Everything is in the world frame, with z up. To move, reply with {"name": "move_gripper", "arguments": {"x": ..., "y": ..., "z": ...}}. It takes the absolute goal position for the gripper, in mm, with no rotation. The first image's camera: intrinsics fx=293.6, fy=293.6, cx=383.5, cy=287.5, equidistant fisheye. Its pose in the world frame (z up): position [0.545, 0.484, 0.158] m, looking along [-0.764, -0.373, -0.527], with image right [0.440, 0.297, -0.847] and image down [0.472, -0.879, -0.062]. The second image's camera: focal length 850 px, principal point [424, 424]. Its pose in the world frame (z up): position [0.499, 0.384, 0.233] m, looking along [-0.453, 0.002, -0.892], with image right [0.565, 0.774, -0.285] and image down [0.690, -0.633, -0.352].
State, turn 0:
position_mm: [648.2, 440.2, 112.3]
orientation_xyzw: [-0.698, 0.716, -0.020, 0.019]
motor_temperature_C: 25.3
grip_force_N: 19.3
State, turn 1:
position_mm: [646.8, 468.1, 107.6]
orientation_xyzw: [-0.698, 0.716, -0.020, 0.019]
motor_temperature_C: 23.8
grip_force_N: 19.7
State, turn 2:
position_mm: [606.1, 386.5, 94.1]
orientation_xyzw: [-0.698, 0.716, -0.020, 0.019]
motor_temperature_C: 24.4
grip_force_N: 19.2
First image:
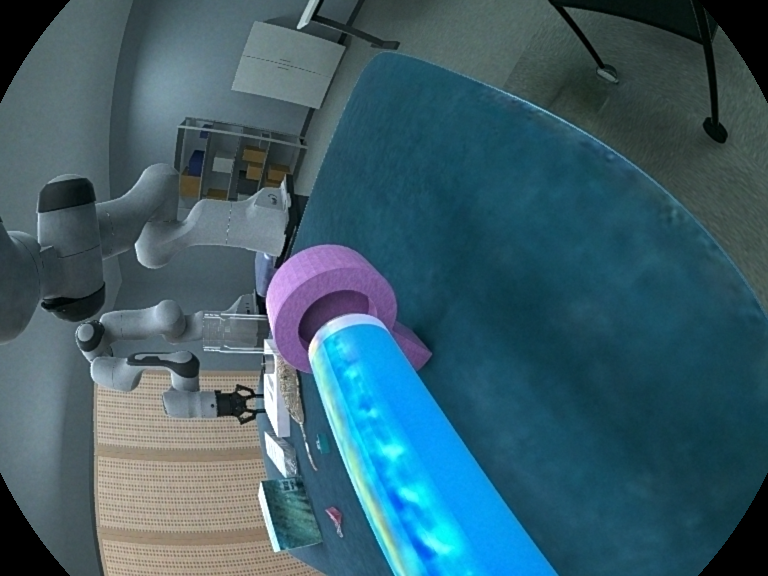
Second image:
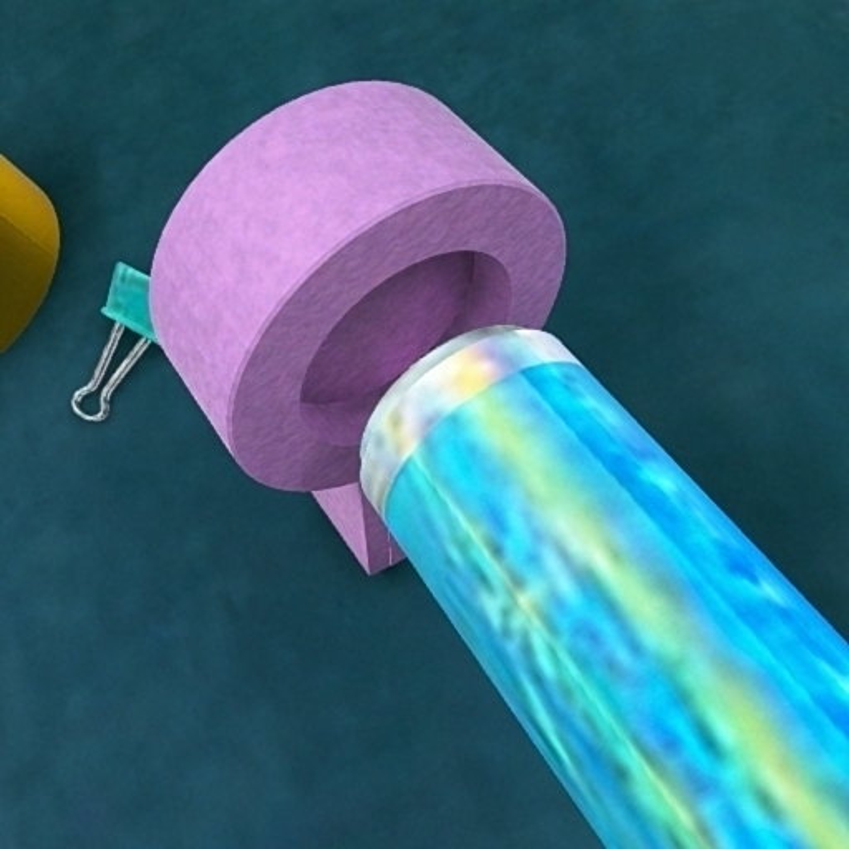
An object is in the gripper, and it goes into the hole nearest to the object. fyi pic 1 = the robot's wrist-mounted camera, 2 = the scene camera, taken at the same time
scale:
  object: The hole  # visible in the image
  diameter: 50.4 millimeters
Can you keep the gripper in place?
{"name": "move_gripper", "arguments": {"x": 606.1, "y": 386.5, "z": 94.1}}
